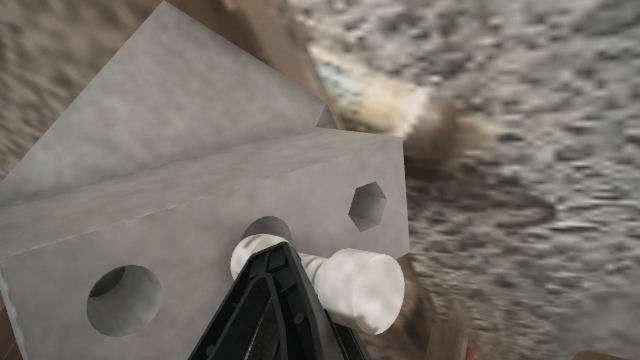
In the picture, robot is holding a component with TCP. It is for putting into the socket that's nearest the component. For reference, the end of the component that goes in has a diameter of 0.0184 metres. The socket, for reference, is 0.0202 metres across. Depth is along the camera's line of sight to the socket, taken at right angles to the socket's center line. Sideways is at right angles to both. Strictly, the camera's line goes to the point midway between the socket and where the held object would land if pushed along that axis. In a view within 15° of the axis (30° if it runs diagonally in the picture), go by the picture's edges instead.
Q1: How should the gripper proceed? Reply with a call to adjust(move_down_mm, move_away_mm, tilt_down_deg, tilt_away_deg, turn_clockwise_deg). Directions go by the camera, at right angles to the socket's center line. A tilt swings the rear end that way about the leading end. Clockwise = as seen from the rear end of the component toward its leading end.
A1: adjust(-6.2, 3.9, 8, -1, 0)
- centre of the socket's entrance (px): (266, 246)
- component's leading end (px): (252, 262)
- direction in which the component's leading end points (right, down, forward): [-0.68, -0.03, 0.73]
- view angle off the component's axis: 37°
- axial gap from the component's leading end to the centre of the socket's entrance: 3 mm
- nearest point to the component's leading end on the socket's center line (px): (270, 248)
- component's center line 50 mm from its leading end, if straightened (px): (360, 320)
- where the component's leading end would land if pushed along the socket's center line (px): (248, 259)
